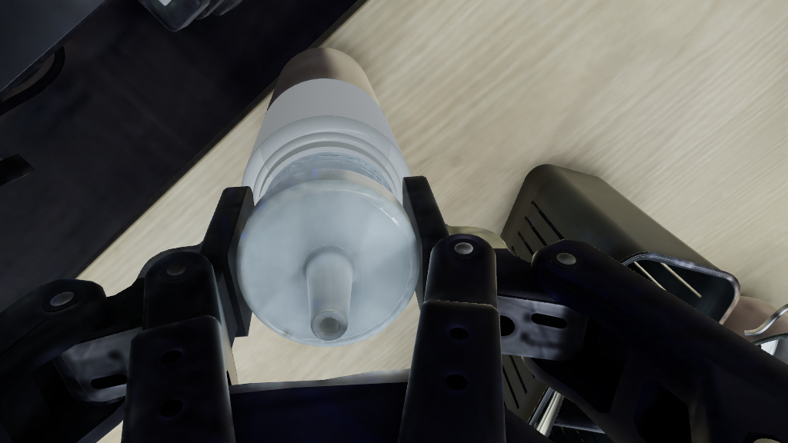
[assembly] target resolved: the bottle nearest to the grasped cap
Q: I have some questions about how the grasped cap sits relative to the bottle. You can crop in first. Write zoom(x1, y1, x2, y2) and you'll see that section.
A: zoom(180, 80, 480, 380)
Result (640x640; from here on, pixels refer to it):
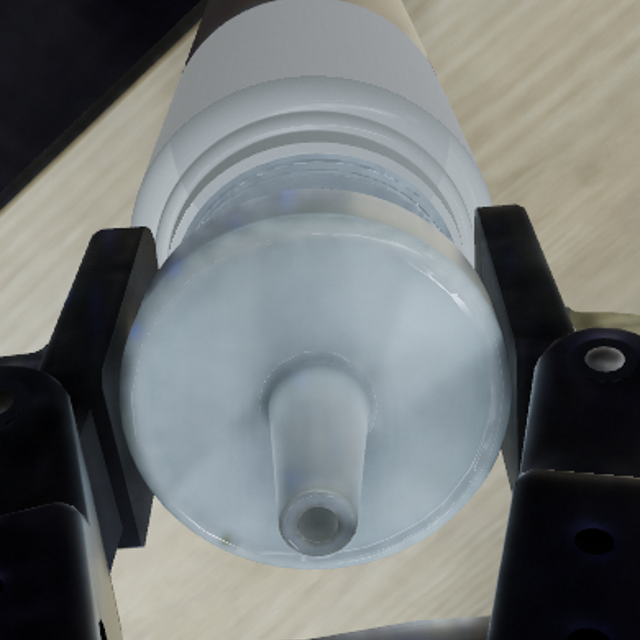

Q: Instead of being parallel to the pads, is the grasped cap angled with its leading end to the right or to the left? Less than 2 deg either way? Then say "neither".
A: neither

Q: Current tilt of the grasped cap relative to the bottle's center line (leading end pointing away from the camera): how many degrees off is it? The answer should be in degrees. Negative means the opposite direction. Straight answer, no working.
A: 7

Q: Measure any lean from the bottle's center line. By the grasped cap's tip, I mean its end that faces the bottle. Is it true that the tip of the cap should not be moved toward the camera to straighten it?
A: No

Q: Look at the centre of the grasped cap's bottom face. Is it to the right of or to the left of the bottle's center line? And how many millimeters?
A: 0.4 mm left

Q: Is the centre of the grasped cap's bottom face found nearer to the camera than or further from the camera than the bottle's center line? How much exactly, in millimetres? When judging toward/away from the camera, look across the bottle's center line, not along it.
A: 0.2 mm further

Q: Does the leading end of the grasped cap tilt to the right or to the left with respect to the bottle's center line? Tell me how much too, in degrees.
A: 1 deg right
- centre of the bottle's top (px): [320, 305]
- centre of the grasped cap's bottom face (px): [319, 364]
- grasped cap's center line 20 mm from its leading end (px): [319, 448]
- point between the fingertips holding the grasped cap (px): [319, 275]
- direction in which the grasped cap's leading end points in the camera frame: [-0.11, -0.33, 0.94]
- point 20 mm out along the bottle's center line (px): [324, 390]
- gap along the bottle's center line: 14.2 mm
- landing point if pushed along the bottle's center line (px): [317, 306]
